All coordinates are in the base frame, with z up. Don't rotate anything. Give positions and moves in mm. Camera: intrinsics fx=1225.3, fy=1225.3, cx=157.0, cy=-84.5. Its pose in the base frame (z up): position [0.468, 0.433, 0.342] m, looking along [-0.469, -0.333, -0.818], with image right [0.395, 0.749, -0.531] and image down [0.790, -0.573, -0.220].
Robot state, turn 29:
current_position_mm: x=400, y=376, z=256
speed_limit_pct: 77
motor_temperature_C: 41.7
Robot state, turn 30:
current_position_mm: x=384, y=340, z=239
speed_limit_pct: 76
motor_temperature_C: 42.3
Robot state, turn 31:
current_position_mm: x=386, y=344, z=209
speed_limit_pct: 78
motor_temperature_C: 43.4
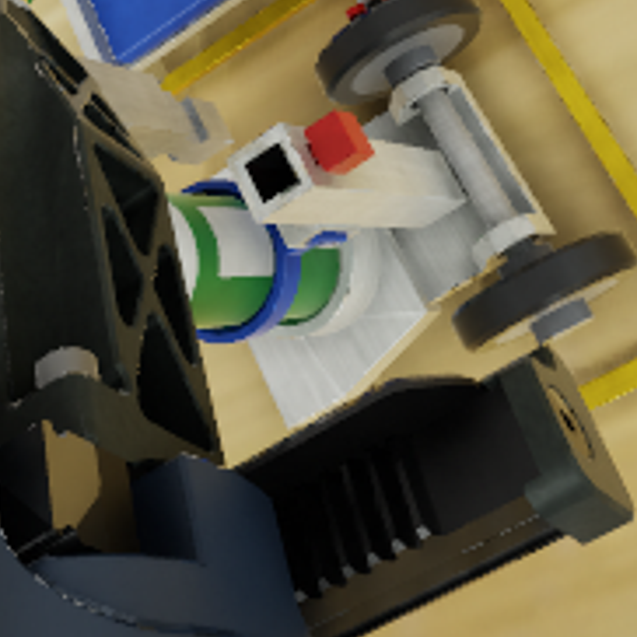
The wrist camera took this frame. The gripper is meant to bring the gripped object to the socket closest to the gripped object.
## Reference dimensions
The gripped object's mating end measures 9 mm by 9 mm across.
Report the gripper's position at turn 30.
x=384, y=340, z=239
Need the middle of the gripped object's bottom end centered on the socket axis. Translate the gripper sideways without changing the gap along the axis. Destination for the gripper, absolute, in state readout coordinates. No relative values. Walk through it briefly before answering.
Now at x=386, y=344, z=209
Move by x=7, y=0, z=0
x: 386 + 7 = 393
y: 344 + 0 = 344
z: 209 + 0 = 209
Answer: x=393, y=344, z=209
